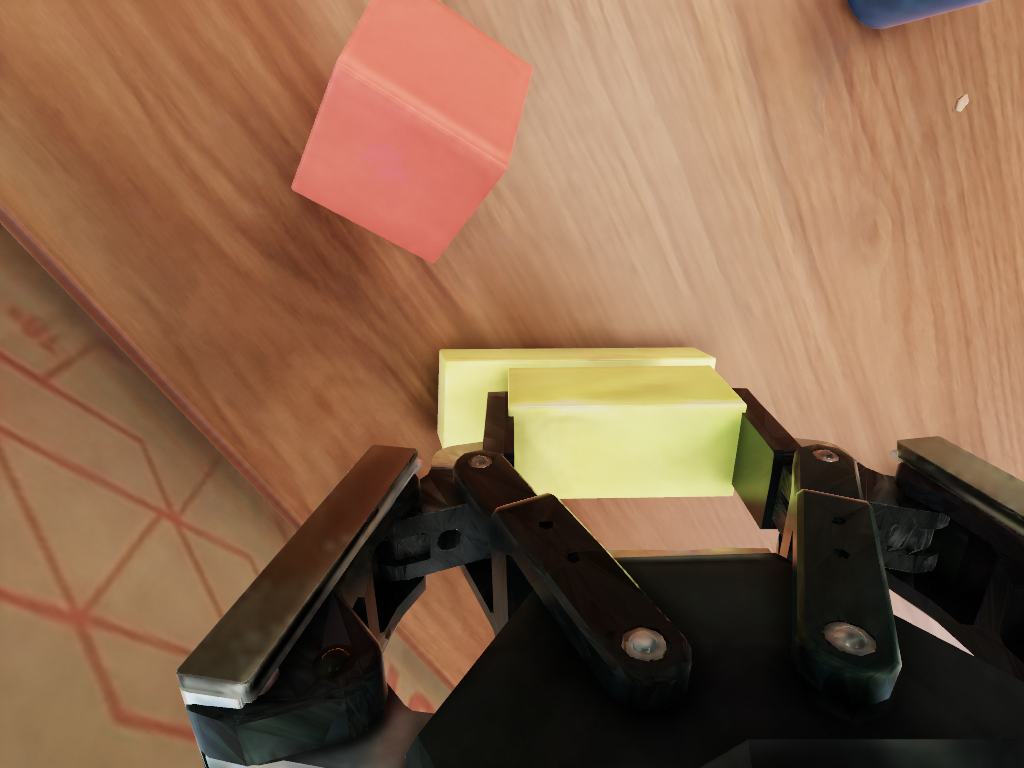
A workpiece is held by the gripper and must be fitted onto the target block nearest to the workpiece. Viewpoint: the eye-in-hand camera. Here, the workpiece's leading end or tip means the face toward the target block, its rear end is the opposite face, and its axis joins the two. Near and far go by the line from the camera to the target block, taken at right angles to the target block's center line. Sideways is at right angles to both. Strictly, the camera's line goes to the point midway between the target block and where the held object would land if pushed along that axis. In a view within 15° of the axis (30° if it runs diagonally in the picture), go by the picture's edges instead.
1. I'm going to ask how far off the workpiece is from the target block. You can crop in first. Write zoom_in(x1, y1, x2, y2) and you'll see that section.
zoom_in(240, 150, 770, 680)
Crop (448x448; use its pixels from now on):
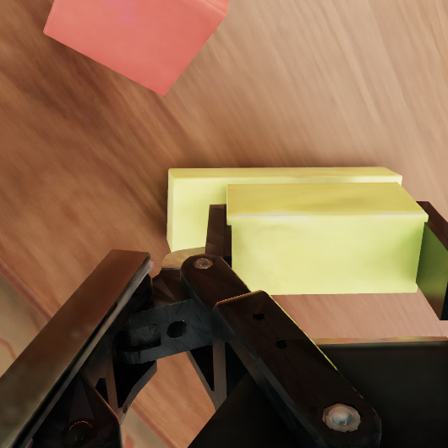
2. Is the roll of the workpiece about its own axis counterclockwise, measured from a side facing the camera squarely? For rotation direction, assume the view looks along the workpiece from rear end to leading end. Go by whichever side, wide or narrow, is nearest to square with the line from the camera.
no
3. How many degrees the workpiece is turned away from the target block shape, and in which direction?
5° counterclockwise
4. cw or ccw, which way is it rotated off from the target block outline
ccw
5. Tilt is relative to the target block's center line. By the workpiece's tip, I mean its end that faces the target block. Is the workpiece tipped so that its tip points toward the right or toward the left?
Its tip points toward the right.
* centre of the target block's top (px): (291, 214)
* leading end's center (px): (310, 217)
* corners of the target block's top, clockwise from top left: (173, 178), (403, 175), (390, 244), (171, 255)
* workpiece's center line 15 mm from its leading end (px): (317, 237)
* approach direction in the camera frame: [-0.24, -0.34, 0.91]
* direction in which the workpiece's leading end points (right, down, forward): [0.00, -0.39, 0.92]
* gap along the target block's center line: 8.6 mm
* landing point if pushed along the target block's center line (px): (301, 209)
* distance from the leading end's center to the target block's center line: 4.3 mm
